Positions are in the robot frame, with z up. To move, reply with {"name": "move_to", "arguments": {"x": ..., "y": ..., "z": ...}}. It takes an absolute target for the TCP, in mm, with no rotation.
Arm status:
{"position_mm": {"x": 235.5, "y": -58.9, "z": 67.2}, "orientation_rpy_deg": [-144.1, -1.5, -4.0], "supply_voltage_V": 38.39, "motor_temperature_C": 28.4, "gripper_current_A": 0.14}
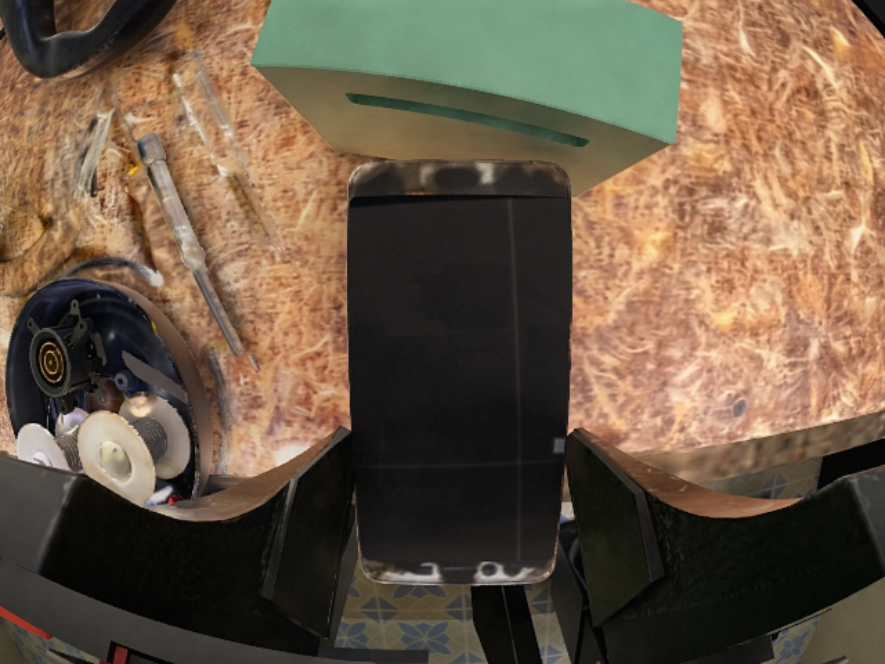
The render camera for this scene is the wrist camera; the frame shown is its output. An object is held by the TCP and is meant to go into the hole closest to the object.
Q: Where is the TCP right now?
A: {"x": 235.5, "y": -58.9, "z": 67.2}
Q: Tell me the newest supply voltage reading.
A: 38.39 V
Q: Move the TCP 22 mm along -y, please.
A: {"name": "move_to", "arguments": {"x": 235.5, "y": -80.9, "z": 67.2}}
